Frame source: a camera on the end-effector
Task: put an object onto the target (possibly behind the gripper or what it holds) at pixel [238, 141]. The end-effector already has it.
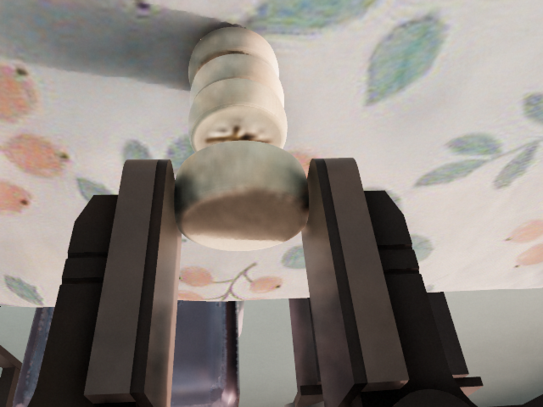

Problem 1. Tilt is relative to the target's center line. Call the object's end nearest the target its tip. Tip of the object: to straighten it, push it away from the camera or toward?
Away
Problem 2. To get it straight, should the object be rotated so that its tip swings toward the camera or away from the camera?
Away from the camera
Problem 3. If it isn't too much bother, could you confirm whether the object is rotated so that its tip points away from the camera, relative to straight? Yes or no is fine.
No
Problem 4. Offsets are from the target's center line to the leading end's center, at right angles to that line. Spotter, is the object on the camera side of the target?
Yes
